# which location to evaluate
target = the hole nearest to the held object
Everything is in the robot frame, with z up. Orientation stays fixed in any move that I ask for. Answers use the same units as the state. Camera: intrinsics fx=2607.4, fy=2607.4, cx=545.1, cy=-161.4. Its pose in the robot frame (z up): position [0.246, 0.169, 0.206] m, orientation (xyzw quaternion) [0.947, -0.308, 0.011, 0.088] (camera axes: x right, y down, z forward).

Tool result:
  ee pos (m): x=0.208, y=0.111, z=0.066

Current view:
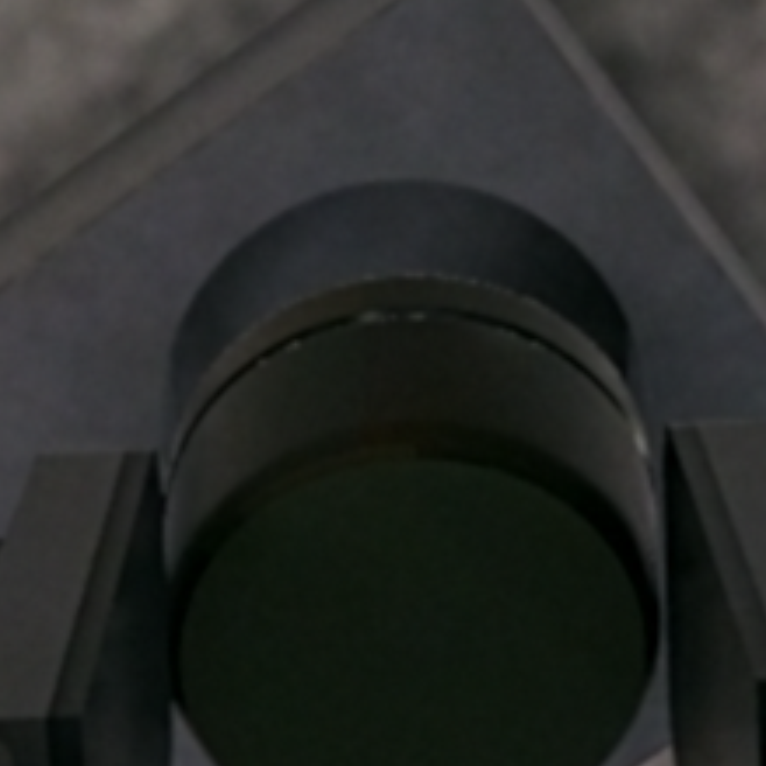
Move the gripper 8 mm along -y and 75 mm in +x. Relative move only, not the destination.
x=0.075, y=-0.008, z=0.000
